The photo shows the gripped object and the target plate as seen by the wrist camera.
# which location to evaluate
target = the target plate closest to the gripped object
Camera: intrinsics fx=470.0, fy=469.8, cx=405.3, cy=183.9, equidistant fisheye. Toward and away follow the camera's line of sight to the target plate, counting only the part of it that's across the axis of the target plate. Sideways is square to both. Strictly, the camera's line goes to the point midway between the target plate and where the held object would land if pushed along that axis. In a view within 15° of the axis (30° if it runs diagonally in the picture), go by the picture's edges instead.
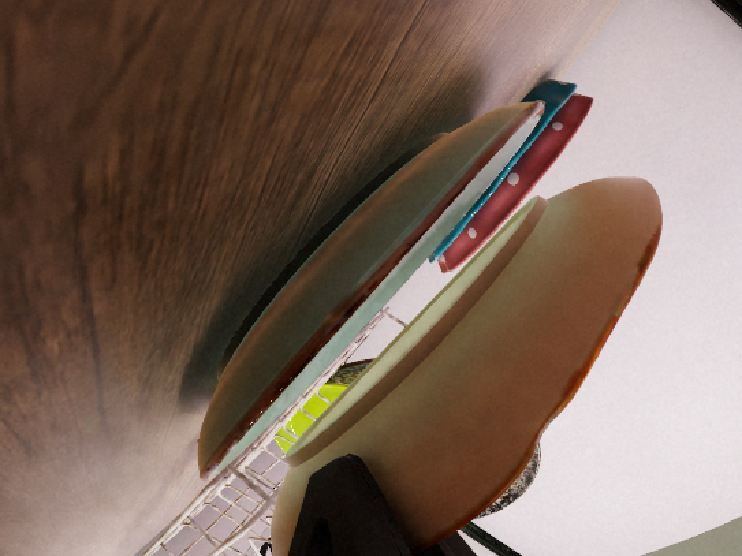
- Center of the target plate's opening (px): (380, 300)
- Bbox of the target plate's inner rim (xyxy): [212, 114, 534, 470]
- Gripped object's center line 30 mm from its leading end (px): (469, 378)
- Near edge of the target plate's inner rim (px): (365, 288)
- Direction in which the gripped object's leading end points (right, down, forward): [-0.72, -0.67, 0.18]
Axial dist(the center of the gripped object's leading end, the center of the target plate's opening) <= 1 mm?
No
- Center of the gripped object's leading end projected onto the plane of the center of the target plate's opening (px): (380, 298)
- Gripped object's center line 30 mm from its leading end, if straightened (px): (471, 376)
